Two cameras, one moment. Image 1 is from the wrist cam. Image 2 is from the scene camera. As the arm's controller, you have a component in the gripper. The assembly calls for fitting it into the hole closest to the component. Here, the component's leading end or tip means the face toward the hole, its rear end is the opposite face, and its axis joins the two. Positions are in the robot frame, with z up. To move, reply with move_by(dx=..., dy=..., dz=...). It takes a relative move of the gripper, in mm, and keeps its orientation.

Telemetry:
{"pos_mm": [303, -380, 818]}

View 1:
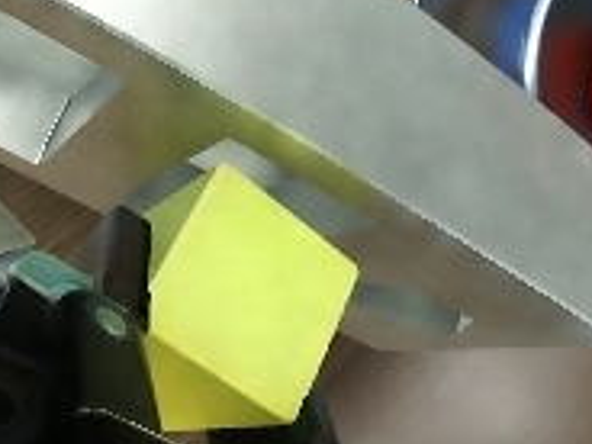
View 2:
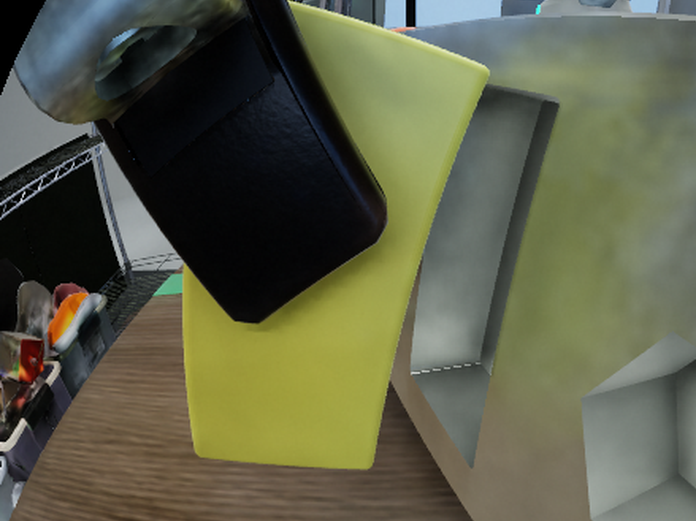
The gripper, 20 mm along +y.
move_by(dx=0, dy=20, dz=0)
